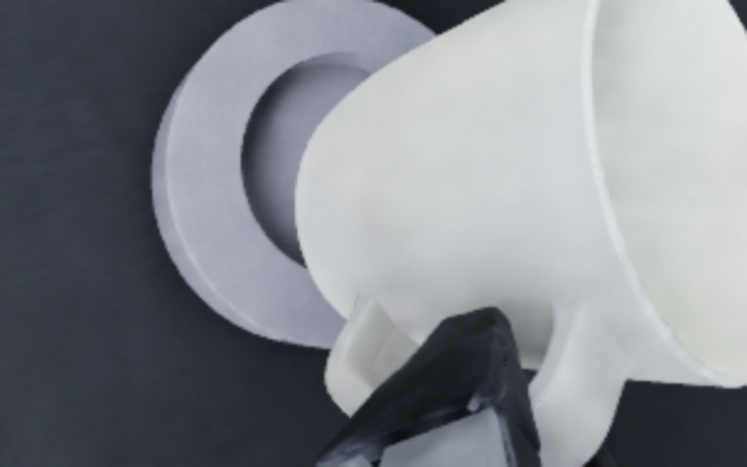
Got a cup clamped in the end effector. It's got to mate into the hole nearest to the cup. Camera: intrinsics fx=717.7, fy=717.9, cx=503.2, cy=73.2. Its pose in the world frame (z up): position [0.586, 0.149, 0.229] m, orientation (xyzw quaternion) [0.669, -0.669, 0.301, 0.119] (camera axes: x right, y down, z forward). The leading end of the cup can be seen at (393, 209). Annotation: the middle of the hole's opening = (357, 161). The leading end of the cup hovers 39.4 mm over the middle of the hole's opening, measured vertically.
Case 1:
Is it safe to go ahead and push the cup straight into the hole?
Not yet. Tilt the cup's back end 15° closer to the camera, pivoting on its leading end. Move the cup 16 mm up in the image and 12 mm farther from the camera. Then push it straight in.
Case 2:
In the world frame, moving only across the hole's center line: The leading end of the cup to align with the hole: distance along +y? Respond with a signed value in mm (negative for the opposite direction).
-8
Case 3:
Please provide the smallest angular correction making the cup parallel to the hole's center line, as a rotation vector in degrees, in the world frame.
[-15, -2, 0]
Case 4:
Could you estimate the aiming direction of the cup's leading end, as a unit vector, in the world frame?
[-0.03, 0.26, -0.96]
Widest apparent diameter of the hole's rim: 228 px
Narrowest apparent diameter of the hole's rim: 212 px
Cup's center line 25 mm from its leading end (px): (464, 195)
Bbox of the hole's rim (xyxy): [241, 52, 454, 278]
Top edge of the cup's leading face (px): (365, 96)
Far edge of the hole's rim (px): (450, 136)
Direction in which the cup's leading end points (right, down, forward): [-0.76, 0.25, 0.61]
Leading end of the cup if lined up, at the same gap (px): (416, 139)
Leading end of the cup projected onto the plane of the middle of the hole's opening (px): (334, 222)
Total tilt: 15°
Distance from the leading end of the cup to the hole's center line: 20 mm
